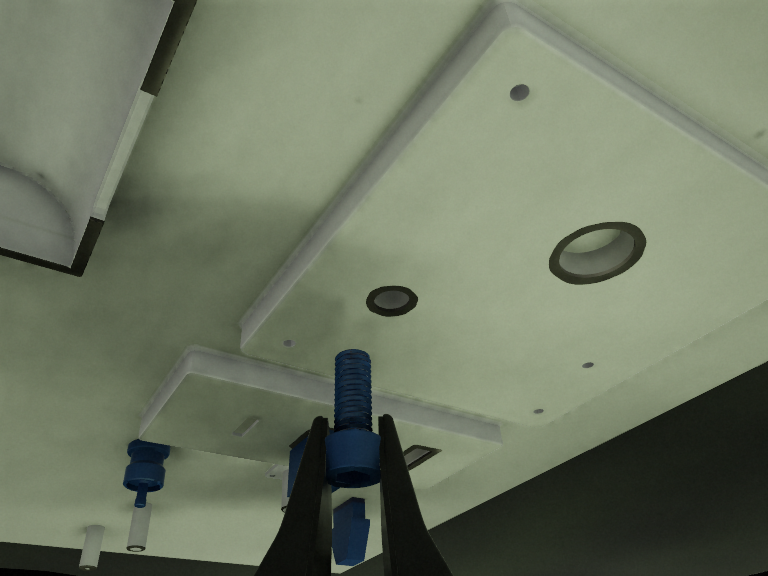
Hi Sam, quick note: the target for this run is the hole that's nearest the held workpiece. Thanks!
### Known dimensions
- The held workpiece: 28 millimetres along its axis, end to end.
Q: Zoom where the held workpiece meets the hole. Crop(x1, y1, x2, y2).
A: crop(230, 270, 460, 500)
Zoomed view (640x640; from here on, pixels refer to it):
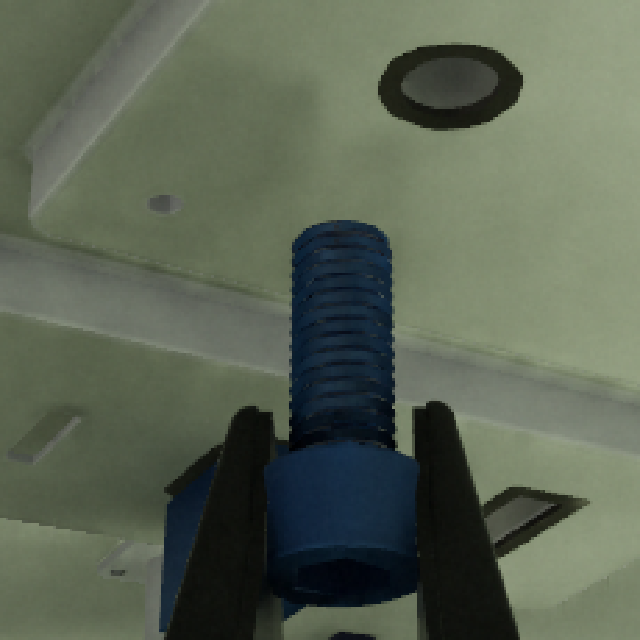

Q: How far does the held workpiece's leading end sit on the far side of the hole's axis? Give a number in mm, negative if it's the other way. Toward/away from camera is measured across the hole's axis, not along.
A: 0.4

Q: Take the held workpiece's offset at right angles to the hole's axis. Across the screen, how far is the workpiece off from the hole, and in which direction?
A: 10.0 mm to the left

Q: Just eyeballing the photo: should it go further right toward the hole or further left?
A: It should go further right.

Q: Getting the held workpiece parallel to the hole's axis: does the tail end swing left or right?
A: right

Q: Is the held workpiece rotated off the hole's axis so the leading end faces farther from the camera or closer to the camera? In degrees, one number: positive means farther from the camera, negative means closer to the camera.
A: -1

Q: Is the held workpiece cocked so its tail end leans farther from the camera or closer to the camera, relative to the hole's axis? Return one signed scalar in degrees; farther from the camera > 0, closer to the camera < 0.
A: 1
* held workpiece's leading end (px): [342, 245]
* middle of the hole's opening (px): [450, 87]
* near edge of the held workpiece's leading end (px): [339, 219]
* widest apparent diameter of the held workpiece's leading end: 100 px
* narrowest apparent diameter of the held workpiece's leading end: 50 px
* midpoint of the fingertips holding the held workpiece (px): [352, 452]
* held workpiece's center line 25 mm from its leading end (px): [343, 537]
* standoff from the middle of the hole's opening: 15.3 mm
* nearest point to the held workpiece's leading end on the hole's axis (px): [462, 235]
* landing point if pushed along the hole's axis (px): [337, 96]
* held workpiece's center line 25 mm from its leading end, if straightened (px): [352, 534]
